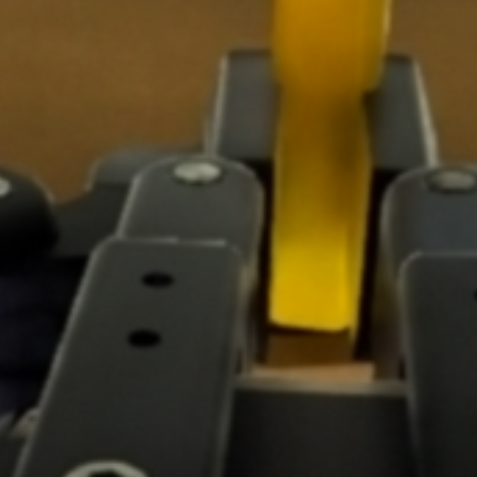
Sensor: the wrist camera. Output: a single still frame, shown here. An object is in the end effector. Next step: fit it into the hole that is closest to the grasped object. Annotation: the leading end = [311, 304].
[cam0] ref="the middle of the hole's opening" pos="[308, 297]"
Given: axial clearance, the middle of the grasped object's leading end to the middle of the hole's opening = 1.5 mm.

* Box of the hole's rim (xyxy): [250, 261, 367, 336]
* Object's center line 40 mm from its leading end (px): [329, 42]
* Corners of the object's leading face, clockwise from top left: [274, 271], [357, 280], [350, 340], [263, 330]
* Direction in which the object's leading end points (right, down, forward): [-0.02, 0.73, 0.68]
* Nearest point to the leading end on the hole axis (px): [308, 289]
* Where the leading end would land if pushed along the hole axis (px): [311, 313]

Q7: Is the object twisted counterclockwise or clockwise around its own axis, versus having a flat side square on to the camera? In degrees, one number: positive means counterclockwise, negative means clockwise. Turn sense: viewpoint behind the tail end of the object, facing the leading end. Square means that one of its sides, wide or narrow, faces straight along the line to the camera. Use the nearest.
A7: -3

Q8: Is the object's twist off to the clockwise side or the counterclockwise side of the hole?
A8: clockwise

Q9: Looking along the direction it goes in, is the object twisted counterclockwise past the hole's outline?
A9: No.

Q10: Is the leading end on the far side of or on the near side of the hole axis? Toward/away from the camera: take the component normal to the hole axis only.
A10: Near side
